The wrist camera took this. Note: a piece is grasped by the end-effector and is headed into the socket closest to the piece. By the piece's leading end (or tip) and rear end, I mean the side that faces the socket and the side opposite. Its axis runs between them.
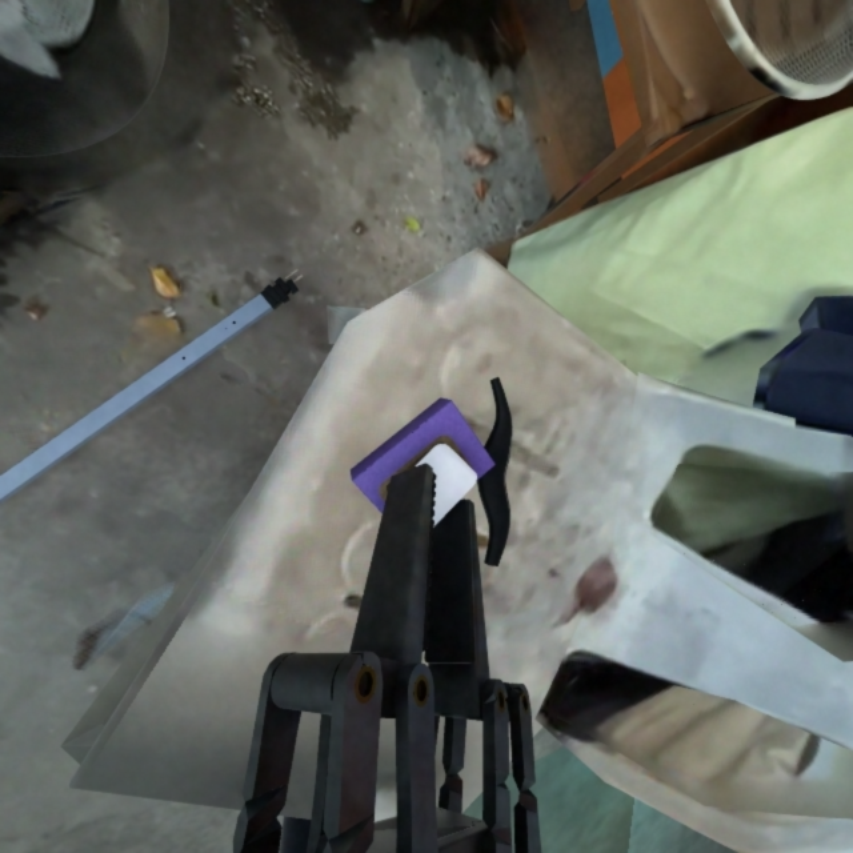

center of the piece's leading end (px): (426, 480)
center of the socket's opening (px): (427, 481)
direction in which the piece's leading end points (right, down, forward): [-0.42, -0.38, 0.83]
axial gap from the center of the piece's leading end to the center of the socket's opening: 0.59 cm
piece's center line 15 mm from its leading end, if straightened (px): (435, 491)
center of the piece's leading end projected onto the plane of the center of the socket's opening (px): (423, 476)

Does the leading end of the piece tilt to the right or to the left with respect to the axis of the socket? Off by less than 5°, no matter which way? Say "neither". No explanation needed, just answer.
left

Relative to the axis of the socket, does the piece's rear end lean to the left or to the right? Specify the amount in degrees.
right, 8°

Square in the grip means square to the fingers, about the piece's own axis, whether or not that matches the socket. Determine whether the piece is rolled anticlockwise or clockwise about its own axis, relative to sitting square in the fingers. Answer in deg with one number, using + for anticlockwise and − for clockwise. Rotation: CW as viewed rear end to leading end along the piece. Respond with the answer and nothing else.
-1

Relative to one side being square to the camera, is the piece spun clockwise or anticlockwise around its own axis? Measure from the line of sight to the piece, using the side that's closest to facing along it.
anticlockwise

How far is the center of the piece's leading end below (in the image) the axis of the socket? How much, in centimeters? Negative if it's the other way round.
-0.29

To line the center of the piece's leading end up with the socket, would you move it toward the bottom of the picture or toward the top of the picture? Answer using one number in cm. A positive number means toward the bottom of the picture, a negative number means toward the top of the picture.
+0.29

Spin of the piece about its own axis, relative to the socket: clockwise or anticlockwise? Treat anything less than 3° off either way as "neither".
anticlockwise

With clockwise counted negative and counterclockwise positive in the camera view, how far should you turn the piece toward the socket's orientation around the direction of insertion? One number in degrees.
-9°

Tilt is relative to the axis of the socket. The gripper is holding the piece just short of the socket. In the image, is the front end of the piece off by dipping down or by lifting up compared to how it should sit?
up

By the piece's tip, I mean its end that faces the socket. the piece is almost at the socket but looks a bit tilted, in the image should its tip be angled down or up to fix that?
its tip should be angled down.
